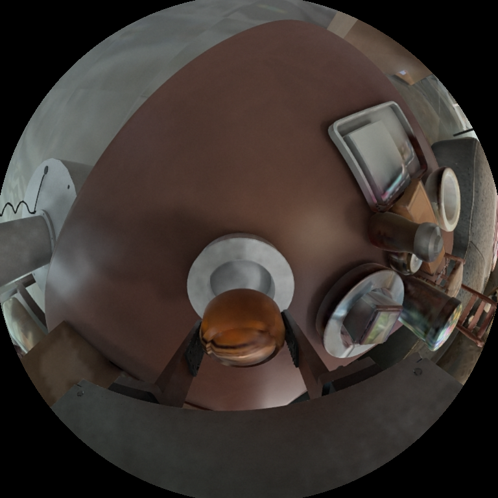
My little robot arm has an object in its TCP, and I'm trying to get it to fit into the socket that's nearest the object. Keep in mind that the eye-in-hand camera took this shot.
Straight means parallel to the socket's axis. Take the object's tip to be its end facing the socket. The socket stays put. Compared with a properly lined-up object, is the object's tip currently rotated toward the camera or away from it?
The tip is rotated 9° toward the camera.
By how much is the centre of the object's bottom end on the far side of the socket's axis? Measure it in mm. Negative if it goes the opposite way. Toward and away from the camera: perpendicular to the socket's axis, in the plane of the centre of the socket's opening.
+7.7
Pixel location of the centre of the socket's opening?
x=240, y=292
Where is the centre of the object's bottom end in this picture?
x=242, y=315
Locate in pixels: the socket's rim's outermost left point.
x=206, y=292
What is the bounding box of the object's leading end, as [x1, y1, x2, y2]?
[207, 287, 277, 337]
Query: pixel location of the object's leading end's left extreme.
x=207, y=315
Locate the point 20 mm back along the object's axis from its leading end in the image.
x=242, y=332
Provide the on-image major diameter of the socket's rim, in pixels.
69
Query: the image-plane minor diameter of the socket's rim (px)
60
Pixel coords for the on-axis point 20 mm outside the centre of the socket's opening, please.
x=241, y=302
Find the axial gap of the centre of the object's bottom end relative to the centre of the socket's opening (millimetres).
31.7
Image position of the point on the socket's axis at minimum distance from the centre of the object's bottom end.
x=241, y=309
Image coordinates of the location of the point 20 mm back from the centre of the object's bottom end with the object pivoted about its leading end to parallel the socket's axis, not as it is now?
x=242, y=329
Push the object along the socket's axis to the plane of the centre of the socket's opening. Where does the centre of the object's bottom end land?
x=241, y=298
